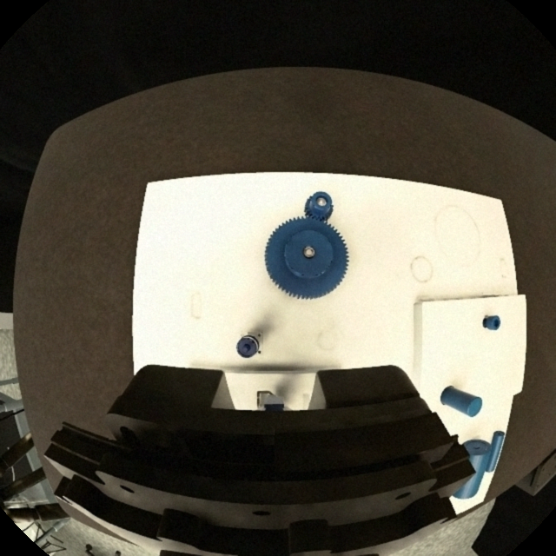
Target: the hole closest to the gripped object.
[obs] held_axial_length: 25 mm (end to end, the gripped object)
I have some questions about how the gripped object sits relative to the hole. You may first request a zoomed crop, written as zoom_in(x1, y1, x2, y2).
zoom_in(230, 360, 330, 460)
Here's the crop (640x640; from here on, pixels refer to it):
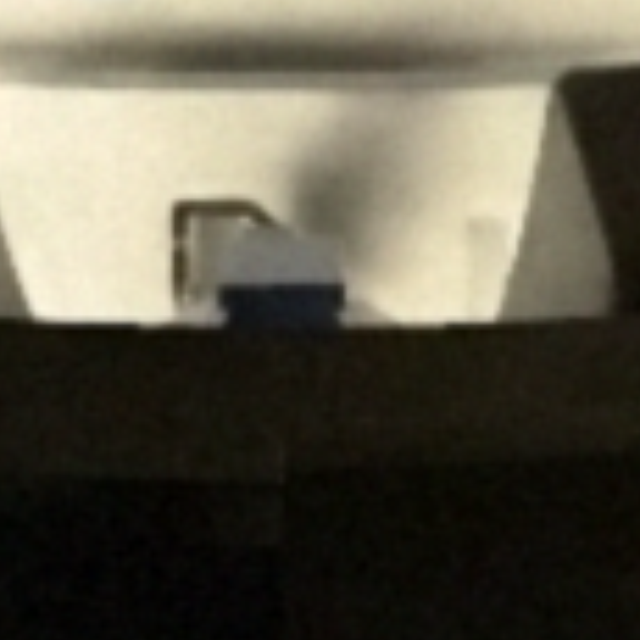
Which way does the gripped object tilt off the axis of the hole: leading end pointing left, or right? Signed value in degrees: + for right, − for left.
-1
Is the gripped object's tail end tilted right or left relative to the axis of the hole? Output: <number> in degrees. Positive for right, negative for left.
1
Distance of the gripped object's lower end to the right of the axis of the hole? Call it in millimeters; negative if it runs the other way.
5.7
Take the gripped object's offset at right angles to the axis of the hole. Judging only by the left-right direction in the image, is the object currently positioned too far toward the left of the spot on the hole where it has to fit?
No
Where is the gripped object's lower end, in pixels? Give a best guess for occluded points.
[284, 297]
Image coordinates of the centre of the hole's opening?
[233, 289]
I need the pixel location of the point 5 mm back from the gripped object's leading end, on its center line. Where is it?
[284, 312]
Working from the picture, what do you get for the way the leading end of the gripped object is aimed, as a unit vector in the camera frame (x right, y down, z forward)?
[-0.01, 0.17, 0.99]
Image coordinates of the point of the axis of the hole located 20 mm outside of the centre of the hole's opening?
[224, 357]
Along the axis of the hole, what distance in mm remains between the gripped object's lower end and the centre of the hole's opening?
6.5 mm
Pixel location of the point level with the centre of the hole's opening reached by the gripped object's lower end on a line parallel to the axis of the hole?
[285, 277]
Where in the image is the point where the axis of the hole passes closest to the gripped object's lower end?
[231, 310]
